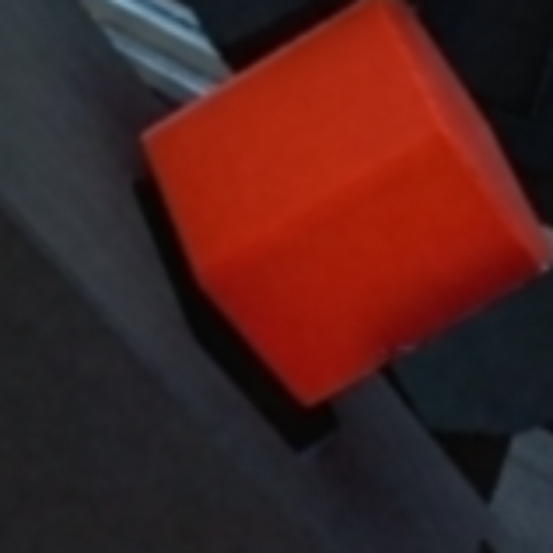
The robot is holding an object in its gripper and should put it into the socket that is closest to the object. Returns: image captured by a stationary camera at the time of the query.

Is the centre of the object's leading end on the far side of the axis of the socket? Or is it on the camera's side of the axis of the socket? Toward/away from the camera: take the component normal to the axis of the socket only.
far side
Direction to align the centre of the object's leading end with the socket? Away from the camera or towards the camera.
towards
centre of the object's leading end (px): (243, 262)
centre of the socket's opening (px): (240, 309)
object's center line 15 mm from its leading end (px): (371, 186)
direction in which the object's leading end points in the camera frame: [-0.86, 0.50, 0.10]
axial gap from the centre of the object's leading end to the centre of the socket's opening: 2.3 mm
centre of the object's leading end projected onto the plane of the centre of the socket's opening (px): (224, 273)
